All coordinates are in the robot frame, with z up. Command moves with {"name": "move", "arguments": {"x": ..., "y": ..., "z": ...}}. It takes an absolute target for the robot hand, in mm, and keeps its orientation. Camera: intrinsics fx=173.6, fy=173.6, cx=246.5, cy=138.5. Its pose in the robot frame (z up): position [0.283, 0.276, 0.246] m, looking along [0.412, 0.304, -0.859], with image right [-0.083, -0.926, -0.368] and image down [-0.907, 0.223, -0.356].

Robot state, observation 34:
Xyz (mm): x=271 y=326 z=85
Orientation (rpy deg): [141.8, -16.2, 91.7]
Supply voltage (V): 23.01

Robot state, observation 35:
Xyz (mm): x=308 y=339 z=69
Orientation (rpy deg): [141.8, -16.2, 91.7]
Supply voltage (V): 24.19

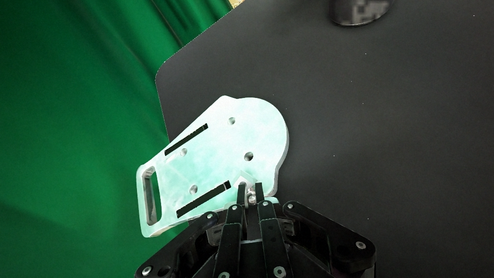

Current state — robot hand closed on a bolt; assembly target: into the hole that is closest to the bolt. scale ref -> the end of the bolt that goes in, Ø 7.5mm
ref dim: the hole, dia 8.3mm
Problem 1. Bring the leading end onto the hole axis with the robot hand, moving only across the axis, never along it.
{"name": "move", "arguments": {"x": 314, "y": 346, "z": 76}}
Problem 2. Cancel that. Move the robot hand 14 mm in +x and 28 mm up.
{"name": "move", "arguments": {"x": 322, "y": 339, "z": 97}}
